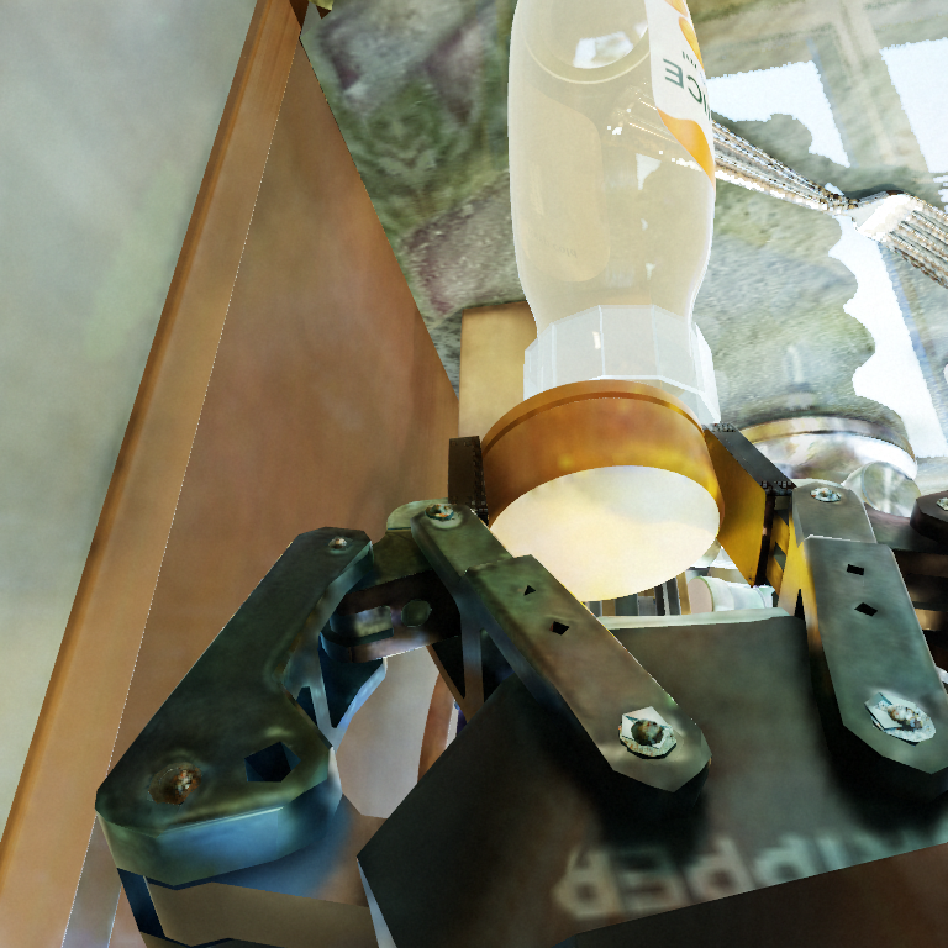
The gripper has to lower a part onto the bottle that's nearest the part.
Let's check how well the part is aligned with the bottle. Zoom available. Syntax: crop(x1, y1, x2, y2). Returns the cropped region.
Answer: crop(350, 270, 790, 710)
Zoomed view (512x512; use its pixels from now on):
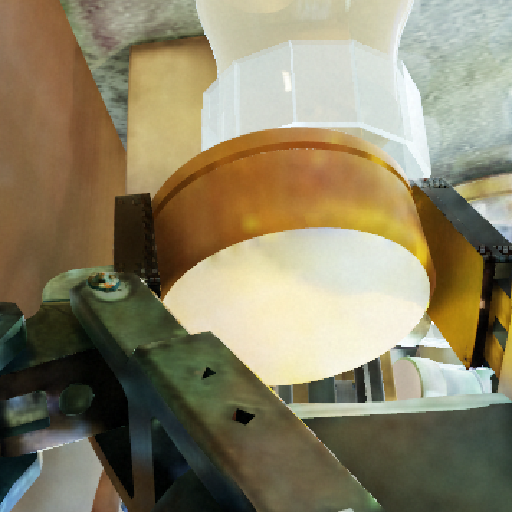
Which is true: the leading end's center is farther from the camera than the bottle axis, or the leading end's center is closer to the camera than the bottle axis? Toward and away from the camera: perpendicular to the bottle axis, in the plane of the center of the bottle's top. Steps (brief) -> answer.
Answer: Leading end at [275, 222], bottle at [311, 188]
Gap along the axis ≈ 9.7 mm
Pushed straight on, it lands at [273, 182]
Its miss has a component of 9.3 px closer to the camera
Scale that way ≈ 2.5 px/mm
Offset = 9.3 / 2.5 = 3.7 mm
So: Closer
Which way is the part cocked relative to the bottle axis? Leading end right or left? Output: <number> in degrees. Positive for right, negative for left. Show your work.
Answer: Leading end at [275, 222]
20 mm back along its center line: [291, 299]
If it were straight, that would be at [280, 312]
The difference has a component of 12.4 px right
At about 5.32 px/mm, that's 12.4 / 5.32 = 2.3 mm
Its rear end leans asin(2.3 / 20) = 7° that way, so its leading end points left
So: -7
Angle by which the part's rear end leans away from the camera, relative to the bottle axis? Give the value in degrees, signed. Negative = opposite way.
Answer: -13
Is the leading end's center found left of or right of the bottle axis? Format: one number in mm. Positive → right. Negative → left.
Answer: -7.8
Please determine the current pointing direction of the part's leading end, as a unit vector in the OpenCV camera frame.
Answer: [-0.04, -0.74, 0.67]
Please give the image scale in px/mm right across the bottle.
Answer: 4.8
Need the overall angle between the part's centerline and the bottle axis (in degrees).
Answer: 15°
